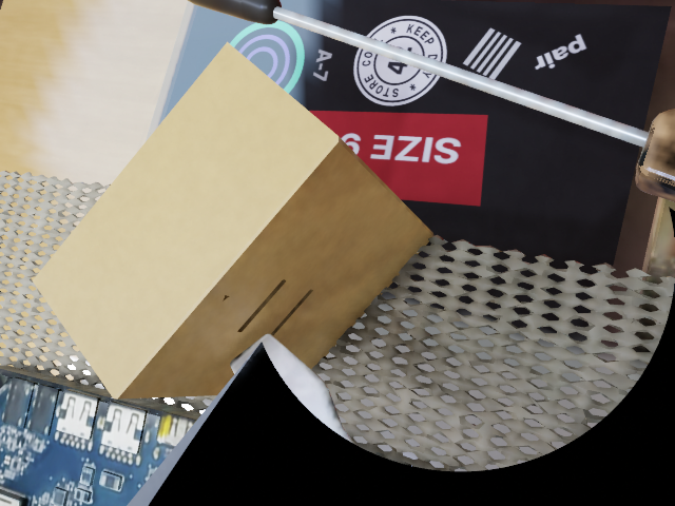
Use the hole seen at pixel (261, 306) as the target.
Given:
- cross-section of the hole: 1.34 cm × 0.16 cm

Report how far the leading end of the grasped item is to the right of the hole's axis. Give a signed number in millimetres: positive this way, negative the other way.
-7

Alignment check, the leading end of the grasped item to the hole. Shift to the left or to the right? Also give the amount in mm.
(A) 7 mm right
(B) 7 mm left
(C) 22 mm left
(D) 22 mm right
A

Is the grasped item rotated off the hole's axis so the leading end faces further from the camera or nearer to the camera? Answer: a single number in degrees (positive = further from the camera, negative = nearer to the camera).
8

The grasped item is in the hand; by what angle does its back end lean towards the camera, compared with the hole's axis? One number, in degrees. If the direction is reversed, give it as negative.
8

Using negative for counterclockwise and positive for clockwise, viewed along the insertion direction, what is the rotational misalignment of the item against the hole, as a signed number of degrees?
+12°

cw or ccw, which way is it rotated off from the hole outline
cw

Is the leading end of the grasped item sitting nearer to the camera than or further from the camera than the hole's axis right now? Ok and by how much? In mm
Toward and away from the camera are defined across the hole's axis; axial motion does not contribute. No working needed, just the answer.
Further, 7 mm
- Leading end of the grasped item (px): x=246, y=346
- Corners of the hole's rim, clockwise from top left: x=282, y=279, x=286, y=280, x=241, y=332, x=236, y=331
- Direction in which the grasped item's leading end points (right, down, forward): [-0.63, -0.58, 0.52]
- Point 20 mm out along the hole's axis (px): x=330, y=382
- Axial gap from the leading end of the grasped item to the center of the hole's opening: 1 mm
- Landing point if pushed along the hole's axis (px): x=242, y=342
